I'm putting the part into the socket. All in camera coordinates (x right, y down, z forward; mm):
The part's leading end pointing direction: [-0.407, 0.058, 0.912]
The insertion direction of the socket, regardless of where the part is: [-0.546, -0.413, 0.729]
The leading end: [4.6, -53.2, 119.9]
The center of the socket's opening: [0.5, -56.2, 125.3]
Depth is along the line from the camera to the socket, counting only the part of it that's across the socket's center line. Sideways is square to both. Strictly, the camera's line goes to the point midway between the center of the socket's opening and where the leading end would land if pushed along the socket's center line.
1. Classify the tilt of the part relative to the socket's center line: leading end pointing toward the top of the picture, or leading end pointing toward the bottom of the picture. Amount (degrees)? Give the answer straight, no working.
Down, 29°

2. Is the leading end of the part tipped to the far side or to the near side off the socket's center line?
Far side

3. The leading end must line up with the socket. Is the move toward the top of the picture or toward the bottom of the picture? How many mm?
0 mm

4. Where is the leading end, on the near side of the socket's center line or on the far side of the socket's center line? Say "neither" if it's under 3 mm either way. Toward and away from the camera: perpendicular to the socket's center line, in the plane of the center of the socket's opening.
neither
